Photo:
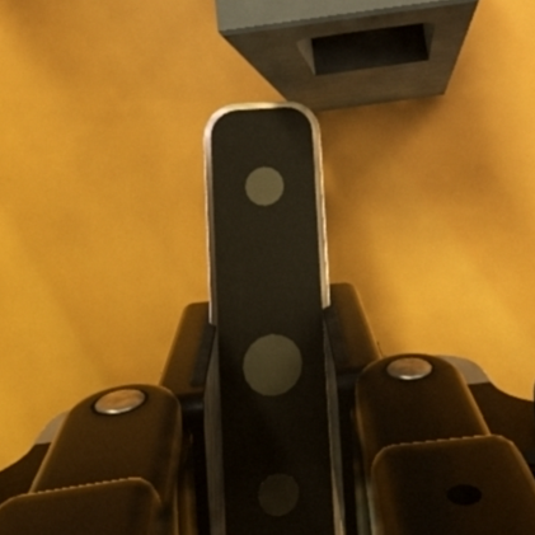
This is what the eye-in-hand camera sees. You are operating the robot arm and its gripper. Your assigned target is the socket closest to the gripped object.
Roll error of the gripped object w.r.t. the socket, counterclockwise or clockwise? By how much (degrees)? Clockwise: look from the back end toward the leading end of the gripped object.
Clockwise, 9°
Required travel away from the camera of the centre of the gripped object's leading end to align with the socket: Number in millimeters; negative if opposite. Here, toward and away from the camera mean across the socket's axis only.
-17.0
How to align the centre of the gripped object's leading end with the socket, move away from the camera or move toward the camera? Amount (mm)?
Toward, 17.0 mm
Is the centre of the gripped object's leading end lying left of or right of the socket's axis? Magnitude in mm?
Left, 17.5 mm
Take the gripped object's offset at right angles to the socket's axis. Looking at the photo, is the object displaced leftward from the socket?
Yes
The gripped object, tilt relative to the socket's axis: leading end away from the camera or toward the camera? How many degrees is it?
Toward, 5°
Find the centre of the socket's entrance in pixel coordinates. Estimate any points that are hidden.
(368, 51)
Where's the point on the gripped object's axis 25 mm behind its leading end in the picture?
(269, 260)
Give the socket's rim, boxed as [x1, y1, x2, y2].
[293, 20, 436, 76]
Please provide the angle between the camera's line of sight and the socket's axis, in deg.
78°
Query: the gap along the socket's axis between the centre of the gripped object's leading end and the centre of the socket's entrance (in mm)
3.5 mm
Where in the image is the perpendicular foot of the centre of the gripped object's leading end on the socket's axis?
(371, 74)
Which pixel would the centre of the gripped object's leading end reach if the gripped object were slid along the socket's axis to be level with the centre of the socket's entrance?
(260, 85)
